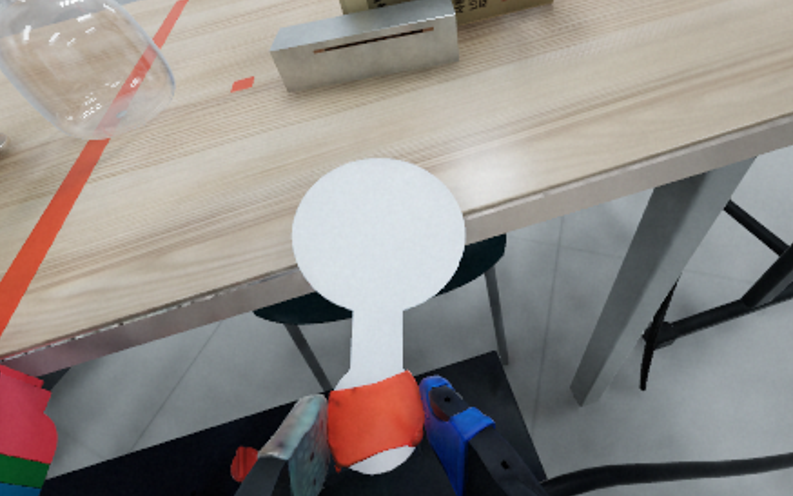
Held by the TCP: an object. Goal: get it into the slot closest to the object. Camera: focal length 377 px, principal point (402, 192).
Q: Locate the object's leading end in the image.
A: (381, 158)

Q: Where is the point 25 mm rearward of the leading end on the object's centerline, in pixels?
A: (380, 204)

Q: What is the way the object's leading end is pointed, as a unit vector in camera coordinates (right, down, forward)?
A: [-0.01, -0.84, 0.54]

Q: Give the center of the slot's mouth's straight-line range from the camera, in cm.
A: 29.1 cm

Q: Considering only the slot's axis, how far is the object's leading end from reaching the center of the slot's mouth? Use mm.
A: Hard to tell from this far: probably 118 to 148 mm. A closer look would help.

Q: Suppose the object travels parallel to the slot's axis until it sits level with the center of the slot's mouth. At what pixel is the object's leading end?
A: (383, 38)

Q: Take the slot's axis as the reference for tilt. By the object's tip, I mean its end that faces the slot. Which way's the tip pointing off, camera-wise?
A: Toward the camera.

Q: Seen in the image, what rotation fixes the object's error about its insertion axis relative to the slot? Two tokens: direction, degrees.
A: anticlockwise 13

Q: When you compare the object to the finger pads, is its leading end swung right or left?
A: right
